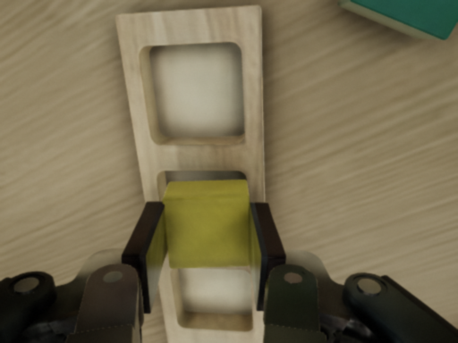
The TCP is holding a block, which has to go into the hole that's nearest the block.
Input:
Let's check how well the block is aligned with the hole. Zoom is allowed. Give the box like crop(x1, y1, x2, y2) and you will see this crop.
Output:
crop(110, 100, 320, 310)
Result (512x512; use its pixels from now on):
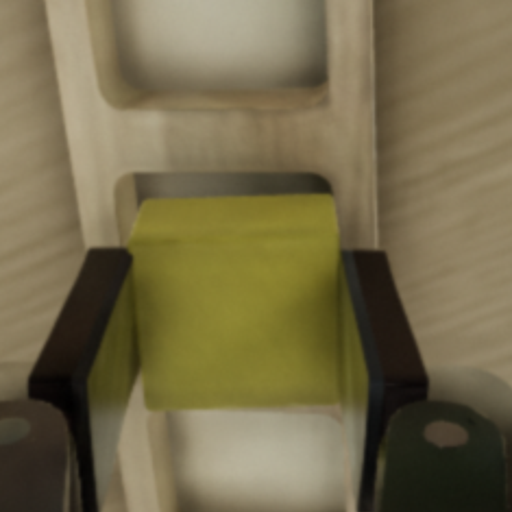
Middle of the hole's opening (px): (228, 272)
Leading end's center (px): (242, 276)
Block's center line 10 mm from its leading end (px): (239, 306)
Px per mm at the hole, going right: 5.5
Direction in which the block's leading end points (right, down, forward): [-0.02, -0.36, 0.93]
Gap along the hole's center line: 7.5 mm
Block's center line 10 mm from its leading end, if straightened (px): (231, 307)
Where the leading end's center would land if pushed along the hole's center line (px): (249, 256)

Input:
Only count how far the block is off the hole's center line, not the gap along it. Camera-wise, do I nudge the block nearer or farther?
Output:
farther

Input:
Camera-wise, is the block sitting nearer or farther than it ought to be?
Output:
nearer

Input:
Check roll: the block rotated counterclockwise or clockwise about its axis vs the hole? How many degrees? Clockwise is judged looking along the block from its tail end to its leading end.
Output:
1 degree clockwise

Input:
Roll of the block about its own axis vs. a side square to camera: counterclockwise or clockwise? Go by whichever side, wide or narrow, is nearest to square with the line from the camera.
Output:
Counterclockwise

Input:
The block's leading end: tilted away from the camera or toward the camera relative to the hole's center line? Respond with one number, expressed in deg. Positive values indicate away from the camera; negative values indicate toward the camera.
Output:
4

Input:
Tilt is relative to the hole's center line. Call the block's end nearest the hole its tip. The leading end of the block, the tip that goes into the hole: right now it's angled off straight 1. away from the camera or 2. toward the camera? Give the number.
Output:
1

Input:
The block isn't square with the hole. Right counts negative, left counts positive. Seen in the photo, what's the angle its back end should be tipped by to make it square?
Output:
7°

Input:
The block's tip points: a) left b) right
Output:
a

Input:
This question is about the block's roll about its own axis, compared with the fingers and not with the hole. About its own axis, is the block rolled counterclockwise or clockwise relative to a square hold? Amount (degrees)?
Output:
3 degrees counterclockwise
